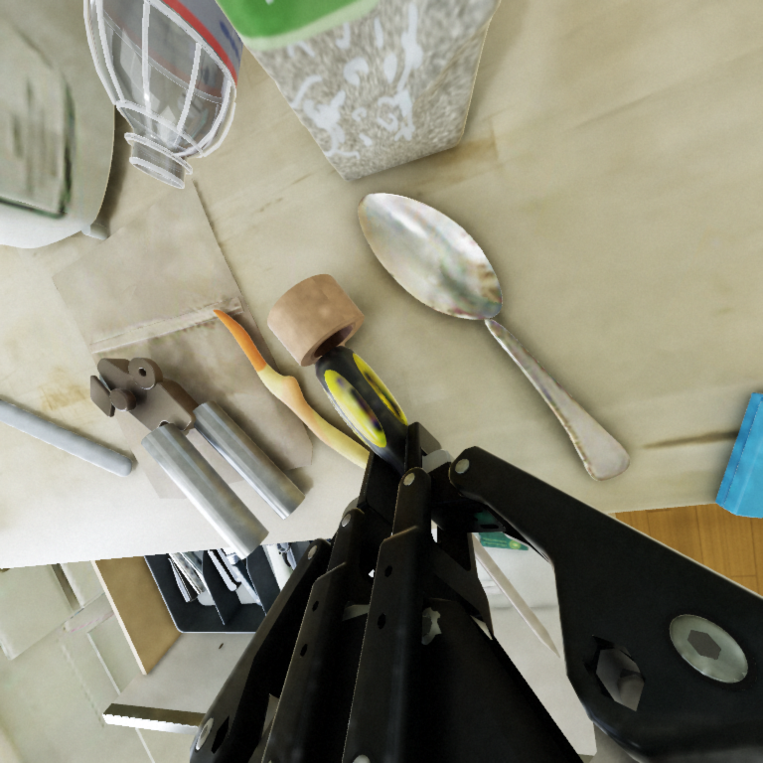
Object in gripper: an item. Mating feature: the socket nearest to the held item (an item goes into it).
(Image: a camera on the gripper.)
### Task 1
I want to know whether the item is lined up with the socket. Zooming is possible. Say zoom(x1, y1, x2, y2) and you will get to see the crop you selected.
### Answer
zoom(270, 270, 490, 490)
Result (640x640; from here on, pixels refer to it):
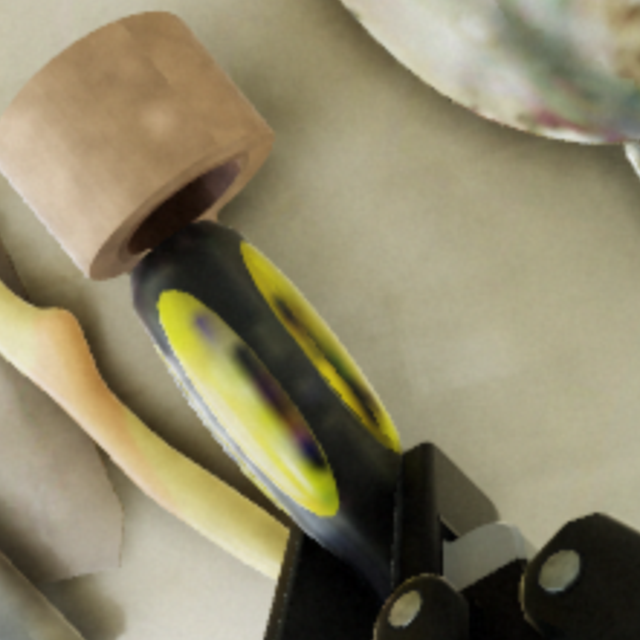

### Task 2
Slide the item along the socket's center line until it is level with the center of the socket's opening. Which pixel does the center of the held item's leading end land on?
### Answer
x=158, y=234

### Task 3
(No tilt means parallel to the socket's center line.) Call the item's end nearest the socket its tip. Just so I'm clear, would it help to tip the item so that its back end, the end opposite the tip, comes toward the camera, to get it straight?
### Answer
No

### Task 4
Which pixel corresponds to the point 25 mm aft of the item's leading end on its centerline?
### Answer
x=251, y=355

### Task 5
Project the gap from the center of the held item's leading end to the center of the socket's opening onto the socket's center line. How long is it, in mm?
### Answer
2.7 mm

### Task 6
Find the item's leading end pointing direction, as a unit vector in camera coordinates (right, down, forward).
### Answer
[-0.61, -0.79, 0.02]

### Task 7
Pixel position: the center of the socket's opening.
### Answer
x=185, y=208

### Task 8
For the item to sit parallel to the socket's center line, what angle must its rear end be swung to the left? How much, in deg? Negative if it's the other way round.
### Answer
-1.5

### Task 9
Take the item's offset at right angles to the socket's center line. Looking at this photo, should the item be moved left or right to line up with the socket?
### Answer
It should be moved right.

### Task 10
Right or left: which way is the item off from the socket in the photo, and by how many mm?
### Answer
Left, 6.5 mm

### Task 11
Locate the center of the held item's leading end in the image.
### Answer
x=168, y=245
